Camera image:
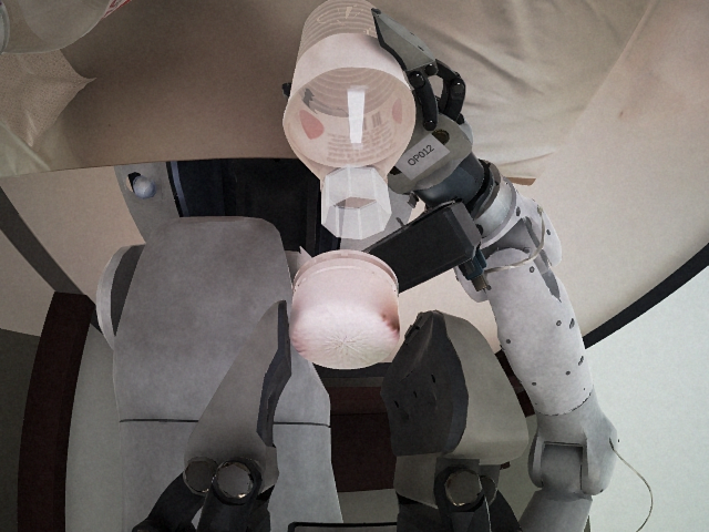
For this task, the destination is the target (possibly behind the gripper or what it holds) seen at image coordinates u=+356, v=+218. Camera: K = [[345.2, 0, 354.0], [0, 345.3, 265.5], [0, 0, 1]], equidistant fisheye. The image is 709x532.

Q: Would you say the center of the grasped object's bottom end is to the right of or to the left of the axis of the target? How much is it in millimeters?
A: left, 5 mm
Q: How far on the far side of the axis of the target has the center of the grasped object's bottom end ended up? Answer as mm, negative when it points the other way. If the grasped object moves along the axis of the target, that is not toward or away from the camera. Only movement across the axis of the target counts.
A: -5
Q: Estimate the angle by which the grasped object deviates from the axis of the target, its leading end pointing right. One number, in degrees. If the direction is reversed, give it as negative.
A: 2
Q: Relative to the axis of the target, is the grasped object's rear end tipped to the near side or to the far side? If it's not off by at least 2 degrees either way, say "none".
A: near side
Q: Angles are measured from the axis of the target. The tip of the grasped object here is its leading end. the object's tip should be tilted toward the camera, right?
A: yes
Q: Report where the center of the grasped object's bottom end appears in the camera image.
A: [345, 291]
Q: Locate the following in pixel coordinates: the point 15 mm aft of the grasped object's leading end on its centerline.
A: [344, 328]
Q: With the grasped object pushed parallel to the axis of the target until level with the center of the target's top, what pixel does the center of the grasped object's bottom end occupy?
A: [342, 210]
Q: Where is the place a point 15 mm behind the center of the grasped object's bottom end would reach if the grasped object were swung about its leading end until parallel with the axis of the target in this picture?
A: [347, 335]
